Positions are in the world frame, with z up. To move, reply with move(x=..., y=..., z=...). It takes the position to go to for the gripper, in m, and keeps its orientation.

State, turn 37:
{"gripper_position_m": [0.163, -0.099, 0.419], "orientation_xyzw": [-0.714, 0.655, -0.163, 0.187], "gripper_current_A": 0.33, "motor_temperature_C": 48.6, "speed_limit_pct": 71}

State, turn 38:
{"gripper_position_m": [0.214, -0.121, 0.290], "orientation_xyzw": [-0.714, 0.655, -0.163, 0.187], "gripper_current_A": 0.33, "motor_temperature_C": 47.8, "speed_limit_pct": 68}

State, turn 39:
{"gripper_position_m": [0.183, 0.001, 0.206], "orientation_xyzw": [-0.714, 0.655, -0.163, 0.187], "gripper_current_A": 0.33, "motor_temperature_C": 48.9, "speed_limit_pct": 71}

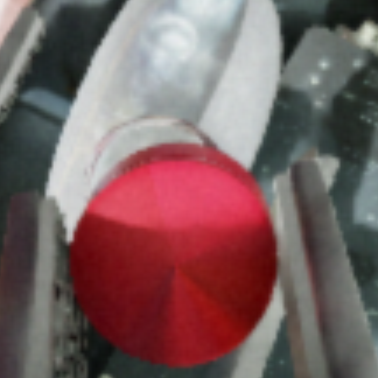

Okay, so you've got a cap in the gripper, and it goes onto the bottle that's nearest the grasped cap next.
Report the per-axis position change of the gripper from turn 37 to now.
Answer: [0.020, 0.100, -0.213]

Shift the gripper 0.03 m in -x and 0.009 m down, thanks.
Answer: move(x=0.153, y=0.001, z=0.197)

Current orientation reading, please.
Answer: [-0.714, 0.655, -0.163, 0.187]
